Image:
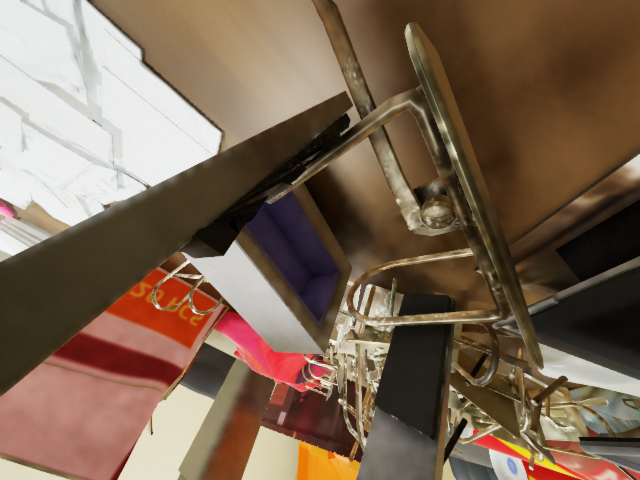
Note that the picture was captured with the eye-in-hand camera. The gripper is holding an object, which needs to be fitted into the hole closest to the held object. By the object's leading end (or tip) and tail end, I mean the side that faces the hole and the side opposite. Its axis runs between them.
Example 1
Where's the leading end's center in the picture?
(318, 246)
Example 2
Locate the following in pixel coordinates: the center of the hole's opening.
(302, 251)
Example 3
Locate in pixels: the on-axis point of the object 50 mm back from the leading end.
(404, 219)
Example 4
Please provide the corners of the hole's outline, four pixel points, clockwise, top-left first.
(240, 217), (287, 186), (339, 271), (319, 322)
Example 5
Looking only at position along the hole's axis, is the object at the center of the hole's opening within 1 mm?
No
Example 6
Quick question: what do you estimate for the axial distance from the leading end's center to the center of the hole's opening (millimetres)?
19.9 mm
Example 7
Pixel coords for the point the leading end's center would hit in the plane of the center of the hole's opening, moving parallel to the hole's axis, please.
(292, 254)
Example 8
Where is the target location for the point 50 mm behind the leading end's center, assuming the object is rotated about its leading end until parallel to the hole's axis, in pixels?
(410, 217)
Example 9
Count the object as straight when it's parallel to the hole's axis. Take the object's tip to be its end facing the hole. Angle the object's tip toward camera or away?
toward
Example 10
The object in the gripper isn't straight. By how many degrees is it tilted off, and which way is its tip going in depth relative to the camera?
11.7°, tip away from the camera
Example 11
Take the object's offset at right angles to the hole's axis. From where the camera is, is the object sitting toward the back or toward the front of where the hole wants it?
front
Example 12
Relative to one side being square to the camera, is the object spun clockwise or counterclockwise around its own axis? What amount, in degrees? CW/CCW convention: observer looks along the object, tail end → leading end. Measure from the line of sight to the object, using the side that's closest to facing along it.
Counterclockwise, 24.8°
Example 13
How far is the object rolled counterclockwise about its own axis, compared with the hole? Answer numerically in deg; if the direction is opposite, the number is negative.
-0.7
